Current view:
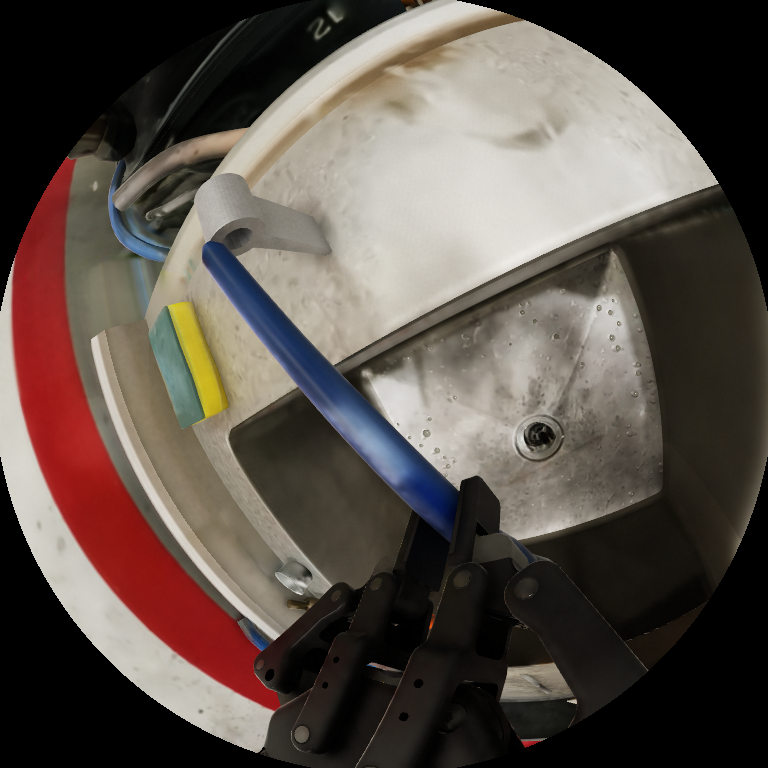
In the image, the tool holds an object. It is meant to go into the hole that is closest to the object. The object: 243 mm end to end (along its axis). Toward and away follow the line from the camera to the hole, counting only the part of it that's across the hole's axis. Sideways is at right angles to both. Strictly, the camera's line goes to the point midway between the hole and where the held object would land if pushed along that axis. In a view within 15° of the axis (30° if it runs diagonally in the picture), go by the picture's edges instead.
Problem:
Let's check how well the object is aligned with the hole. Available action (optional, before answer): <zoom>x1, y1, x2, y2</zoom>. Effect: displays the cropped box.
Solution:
<zoom>120, 200, 290, 370</zoom>
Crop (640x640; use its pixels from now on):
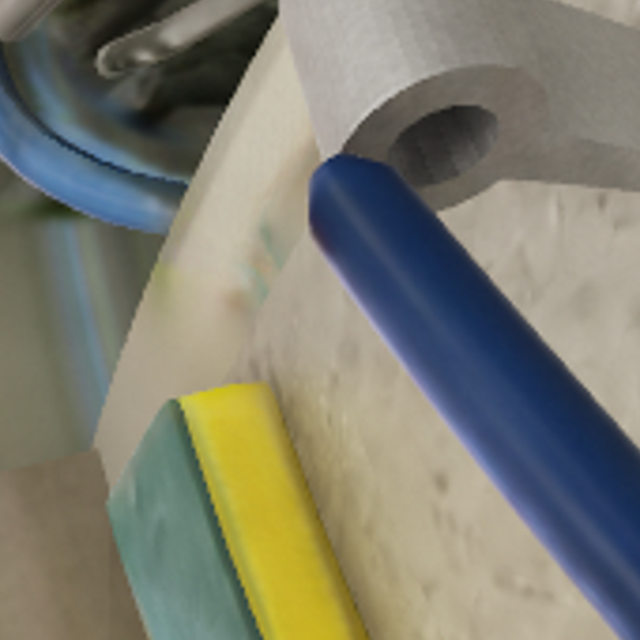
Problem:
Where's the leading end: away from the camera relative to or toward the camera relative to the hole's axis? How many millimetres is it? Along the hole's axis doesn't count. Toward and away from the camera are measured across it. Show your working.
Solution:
Leading end at [331, 174], hole at [442, 147]
Gap along the axis ≈ 2.4 mm
Pushed straight in, it lands at [325, 156]
Its miss has a component of 40.5 px toward the camera
Scale that way ≈ 5.92 px/mm
Offset = 40.5 / 5.92 = 6.8 mm
Answer: toward, 6.8 mm
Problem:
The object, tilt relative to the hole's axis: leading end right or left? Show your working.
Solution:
Leading end at [331, 174]
30 mm back along its center line: [508, 396]
If it were straight, that would be at [432, 443]
The difference has a component of 88.6 px right
At about 11.93 px/mm, that's 88.6 / 11.93 = 7.4 mm
Its rear end leans asin(7.4 / 30) = 14° that way, so its leading end points left
Answer: left
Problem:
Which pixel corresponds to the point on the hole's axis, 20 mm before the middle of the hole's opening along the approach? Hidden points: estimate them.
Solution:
[506, 301]
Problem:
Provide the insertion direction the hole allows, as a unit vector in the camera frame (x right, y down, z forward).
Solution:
[-0.47, -0.88, -0.09]
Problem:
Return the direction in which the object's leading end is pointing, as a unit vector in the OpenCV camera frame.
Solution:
[-0.65, -0.74, -0.19]
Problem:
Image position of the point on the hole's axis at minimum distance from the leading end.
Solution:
[449, 164]
